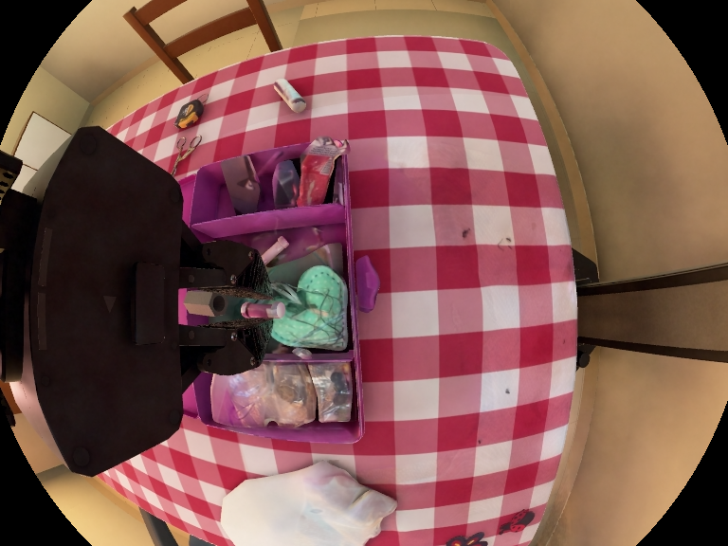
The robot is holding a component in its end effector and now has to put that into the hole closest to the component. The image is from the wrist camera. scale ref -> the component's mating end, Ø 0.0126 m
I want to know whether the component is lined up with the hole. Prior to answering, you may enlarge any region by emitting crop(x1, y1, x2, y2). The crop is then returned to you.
crop(180, 240, 290, 350)
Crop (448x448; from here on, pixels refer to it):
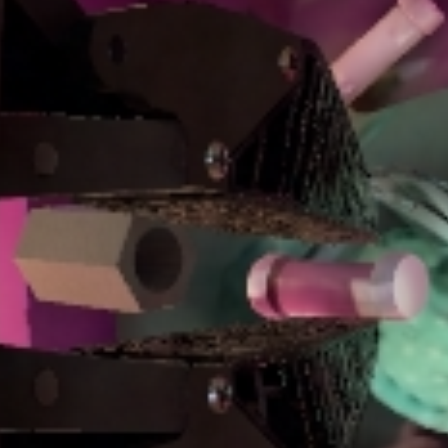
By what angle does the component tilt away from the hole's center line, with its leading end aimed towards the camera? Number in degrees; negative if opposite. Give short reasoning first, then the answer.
If it were straight, the component would be seen about 46° from end-on
It's seen about 47° from end-on
Its tail end leans 47 - 46 = 1° further from the camera, so its leading end points nearer to the camera
=> 1
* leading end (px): (267, 285)
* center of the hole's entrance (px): (158, 260)
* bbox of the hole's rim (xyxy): [134, 227, 182, 293]
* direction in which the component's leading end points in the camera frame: [-0.95, 0.03, 0.30]
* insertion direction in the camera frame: [-0.95, 0.02, 0.31]
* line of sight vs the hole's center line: 40°
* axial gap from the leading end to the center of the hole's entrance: 31.8 mm
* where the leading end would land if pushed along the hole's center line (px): (164, 276)
